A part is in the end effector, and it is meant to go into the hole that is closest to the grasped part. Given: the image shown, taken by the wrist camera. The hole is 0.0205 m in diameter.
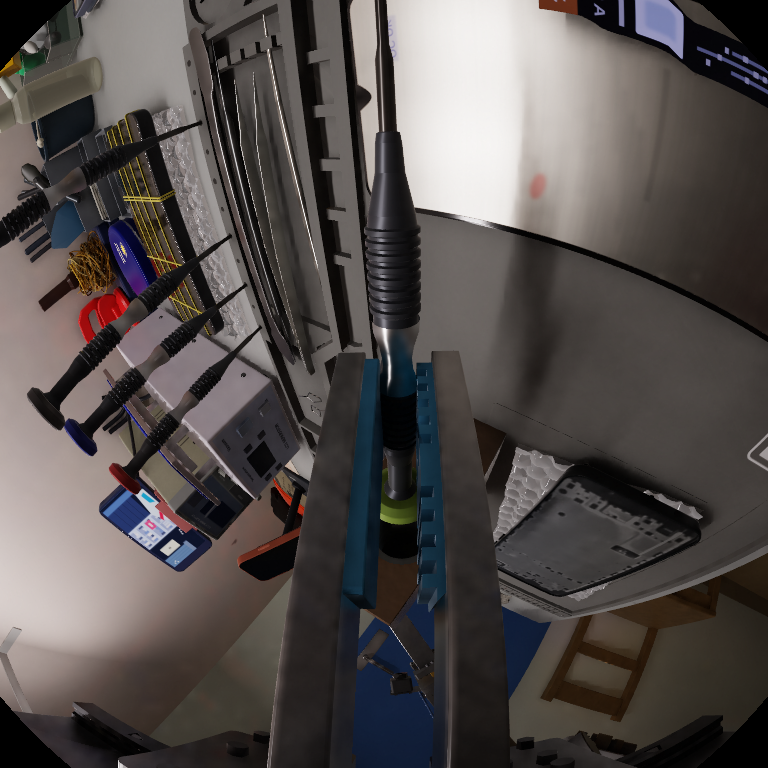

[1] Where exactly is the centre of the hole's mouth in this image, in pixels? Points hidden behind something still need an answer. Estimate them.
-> (402, 531)

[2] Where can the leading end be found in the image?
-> (400, 498)

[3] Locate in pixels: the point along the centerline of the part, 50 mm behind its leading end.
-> (397, 357)

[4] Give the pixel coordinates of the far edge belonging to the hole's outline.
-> (400, 505)

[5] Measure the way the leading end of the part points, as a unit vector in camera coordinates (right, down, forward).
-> [0.05, 0.80, 0.60]

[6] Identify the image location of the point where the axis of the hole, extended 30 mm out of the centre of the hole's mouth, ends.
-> (400, 500)

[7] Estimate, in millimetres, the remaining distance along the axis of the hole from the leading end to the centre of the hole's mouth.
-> 23.0 mm

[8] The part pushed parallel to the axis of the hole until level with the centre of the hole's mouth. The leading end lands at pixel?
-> (401, 522)

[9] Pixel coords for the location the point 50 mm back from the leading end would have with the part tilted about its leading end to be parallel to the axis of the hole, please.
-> (393, 390)

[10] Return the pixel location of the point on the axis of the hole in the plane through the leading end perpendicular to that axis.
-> (400, 509)

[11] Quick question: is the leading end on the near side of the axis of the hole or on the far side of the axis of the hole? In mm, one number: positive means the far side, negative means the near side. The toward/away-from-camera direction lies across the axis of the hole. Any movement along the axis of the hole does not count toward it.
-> 3.6

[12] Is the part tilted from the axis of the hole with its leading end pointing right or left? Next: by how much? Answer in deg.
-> Left, 1 degree

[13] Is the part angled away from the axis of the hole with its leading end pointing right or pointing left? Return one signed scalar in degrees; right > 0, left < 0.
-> -1

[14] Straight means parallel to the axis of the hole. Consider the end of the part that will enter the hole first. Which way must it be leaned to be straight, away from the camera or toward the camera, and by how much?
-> Away from the camera, 11°

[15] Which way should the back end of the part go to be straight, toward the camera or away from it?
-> Toward the camera, by 11°.
